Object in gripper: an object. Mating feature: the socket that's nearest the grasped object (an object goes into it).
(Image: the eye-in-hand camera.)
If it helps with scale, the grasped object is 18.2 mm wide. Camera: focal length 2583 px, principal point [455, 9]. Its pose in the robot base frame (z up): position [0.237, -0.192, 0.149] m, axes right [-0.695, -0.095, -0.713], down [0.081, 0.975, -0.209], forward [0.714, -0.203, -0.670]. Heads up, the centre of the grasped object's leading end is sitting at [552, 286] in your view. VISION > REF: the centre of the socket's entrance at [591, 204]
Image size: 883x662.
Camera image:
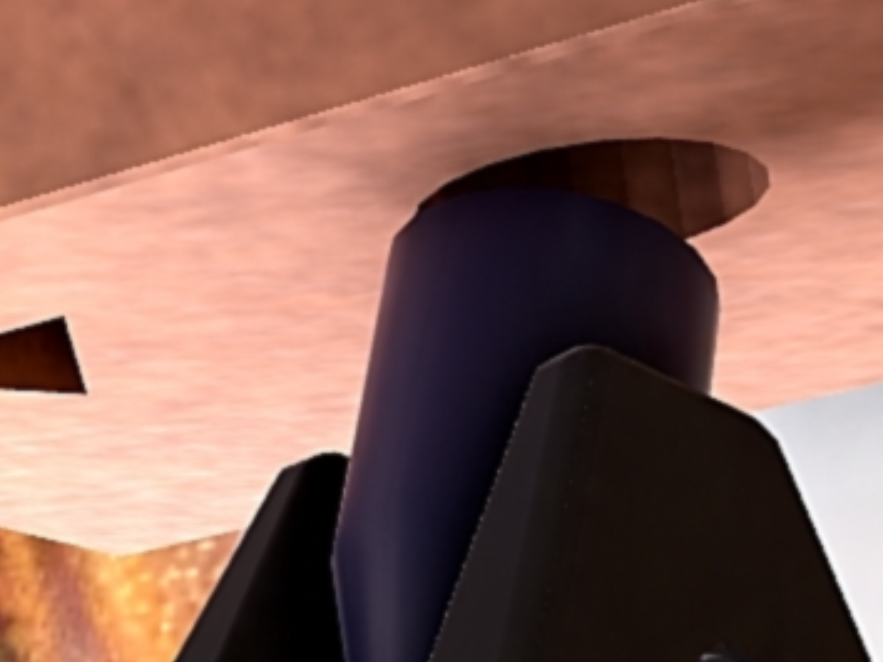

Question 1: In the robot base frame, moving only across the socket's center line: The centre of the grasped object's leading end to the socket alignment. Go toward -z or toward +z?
-z
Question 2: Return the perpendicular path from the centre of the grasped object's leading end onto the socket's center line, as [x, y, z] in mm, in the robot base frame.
[-0.5, -0.1, -3.6]
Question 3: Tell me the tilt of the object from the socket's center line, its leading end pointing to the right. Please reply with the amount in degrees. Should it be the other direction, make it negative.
13
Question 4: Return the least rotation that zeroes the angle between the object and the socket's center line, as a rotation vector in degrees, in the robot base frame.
[-21, -6, -1]
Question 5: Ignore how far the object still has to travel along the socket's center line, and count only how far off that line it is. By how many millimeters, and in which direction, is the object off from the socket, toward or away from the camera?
2.4 mm toward the camera
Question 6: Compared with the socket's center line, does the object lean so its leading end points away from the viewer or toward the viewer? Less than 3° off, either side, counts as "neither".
Away
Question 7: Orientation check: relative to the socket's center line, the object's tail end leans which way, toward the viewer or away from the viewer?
Toward
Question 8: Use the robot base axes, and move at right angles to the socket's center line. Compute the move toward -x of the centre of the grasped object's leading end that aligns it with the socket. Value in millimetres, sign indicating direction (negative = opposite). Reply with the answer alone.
0.5
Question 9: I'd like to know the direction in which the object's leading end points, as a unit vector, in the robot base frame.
[0.28, -0.89, -0.37]
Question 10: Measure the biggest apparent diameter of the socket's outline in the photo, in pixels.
358 px
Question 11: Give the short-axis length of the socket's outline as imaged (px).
117 px
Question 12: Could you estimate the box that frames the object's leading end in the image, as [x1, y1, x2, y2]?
[388, 188, 719, 376]
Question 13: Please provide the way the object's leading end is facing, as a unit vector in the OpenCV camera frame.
[0.15, -0.77, 0.63]
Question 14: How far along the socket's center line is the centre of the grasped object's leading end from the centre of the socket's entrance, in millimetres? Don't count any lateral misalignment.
5.2 mm
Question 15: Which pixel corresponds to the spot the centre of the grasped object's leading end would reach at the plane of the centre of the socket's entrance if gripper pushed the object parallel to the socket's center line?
[540, 196]
